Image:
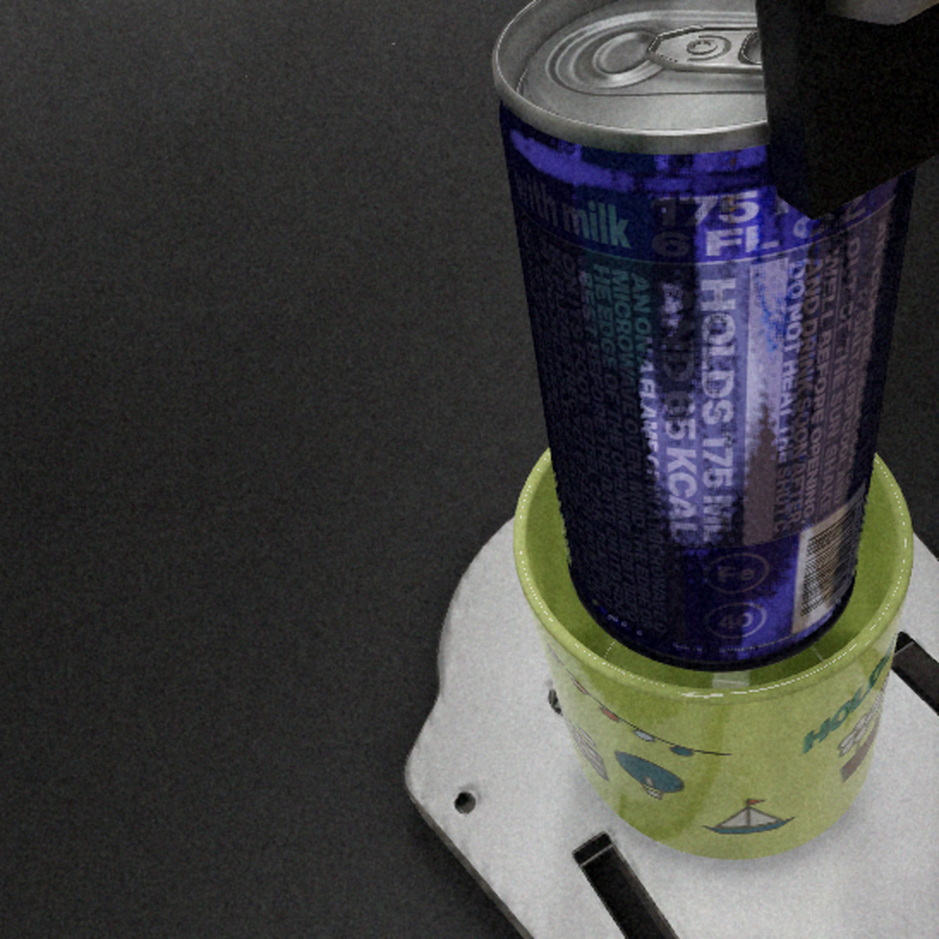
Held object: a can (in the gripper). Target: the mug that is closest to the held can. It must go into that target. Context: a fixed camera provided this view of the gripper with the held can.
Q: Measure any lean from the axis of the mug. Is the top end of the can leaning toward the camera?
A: No
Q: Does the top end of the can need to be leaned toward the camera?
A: Yes
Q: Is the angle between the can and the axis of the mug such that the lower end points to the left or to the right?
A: left
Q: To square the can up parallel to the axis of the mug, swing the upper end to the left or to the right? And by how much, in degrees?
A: 2 deg left
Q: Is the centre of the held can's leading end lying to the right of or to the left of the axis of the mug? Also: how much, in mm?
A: 0.4 mm right
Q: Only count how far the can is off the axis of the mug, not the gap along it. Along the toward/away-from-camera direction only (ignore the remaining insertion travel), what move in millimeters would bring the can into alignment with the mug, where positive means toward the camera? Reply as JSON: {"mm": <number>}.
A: {"mm": -26.3}
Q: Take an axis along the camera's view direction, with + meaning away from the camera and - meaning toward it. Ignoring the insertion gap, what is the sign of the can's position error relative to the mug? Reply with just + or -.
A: -
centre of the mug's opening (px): (701, 521)
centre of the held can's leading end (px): (706, 552)
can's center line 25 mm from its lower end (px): (705, 463)
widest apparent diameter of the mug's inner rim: 372 px
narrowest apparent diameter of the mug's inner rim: 298 px
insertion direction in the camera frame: [0.25, 0.66, 0.70]
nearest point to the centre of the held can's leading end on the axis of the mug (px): (696, 444)
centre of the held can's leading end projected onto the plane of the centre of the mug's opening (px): (711, 626)
